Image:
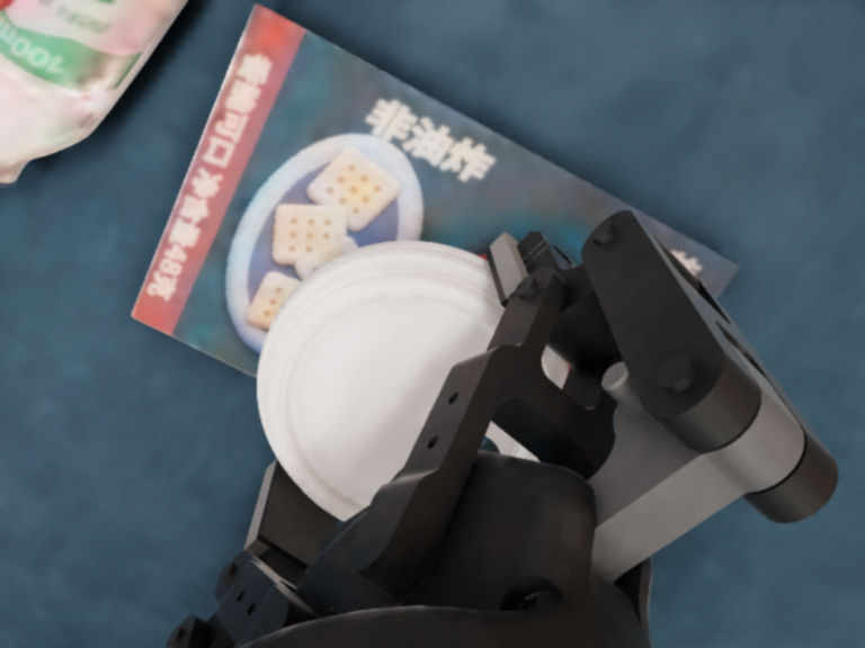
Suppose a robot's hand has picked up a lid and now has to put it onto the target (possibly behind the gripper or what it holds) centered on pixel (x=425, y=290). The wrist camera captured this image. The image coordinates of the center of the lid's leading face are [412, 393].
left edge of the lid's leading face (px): [261, 360]
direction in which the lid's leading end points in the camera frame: [0.09, -0.31, 0.95]
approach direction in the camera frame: [0.04, -0.27, 0.96]
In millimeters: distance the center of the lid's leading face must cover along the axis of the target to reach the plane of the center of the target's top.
Unclear when looking along the axis: about 9 to 30 mm. A look from the side would help.
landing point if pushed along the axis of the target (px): [416, 369]
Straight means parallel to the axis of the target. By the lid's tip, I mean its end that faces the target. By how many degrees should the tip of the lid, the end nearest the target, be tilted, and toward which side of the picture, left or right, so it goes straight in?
2.0° to the left
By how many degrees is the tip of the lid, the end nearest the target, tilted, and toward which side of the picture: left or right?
2.0° to the right
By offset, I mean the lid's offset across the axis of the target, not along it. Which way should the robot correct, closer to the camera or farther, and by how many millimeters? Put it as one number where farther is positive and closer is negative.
-23.7 mm
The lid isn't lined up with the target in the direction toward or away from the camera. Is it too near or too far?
Too far
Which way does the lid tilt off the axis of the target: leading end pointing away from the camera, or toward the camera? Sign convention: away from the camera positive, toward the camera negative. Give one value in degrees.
-2.5
